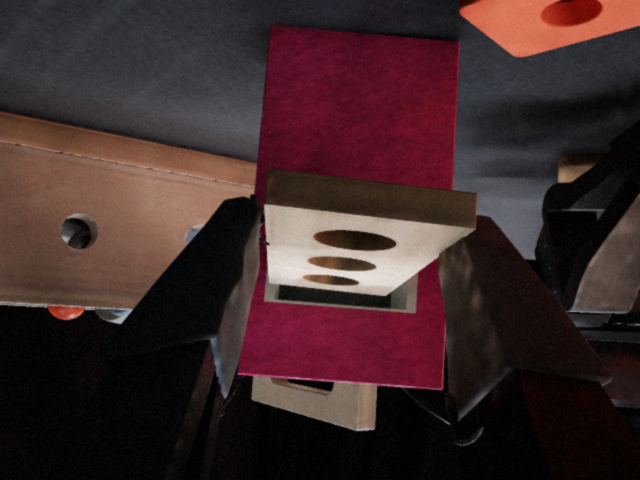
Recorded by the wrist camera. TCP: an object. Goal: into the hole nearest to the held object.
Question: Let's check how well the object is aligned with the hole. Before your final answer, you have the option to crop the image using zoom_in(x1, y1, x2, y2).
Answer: zoom_in(210, 100, 470, 360)
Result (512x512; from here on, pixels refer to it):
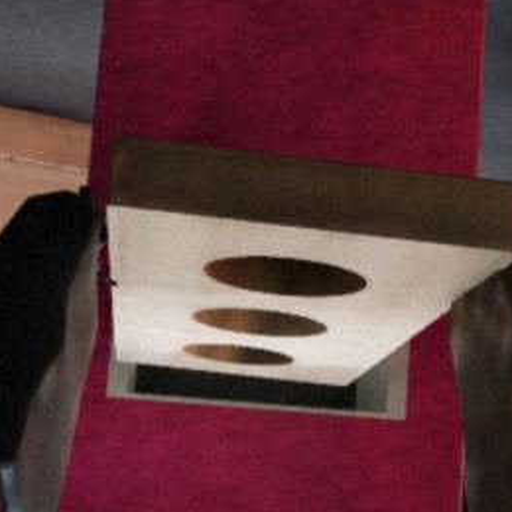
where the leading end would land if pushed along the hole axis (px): [232, 354]
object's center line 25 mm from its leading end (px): [253, 315]
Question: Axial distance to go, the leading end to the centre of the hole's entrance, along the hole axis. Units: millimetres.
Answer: Can't tell exactly when looking along the axis: roughly 0 to 15 mm. A look from the side would settle it.
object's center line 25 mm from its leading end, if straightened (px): [245, 335]
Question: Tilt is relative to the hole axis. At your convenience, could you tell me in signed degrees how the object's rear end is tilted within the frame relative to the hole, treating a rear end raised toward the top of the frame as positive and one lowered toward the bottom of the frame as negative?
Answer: +5°
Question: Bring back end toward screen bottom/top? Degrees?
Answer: Toward screen bottom, 5°
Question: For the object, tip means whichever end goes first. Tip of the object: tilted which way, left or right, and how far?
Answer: 2° to the left
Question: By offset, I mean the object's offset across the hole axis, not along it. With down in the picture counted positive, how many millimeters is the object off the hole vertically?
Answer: -1.5 mm
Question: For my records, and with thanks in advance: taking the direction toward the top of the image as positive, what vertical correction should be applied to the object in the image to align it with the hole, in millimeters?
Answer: -1.5 mm
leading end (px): [233, 353]
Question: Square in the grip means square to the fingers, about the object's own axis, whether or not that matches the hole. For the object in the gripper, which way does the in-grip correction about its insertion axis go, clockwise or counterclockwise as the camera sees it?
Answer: counterclockwise
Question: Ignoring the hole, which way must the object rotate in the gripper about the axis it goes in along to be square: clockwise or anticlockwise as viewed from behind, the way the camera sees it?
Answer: anticlockwise
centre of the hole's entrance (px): [259, 366]
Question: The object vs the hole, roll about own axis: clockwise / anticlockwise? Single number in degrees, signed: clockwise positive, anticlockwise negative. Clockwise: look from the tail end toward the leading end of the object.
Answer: 2
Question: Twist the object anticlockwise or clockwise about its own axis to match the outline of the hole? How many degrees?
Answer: 2 degrees anticlockwise
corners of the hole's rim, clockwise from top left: [132, 320], [390, 341], [386, 413], [126, 392]
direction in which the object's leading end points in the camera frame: [-0.07, 0.22, 0.97]
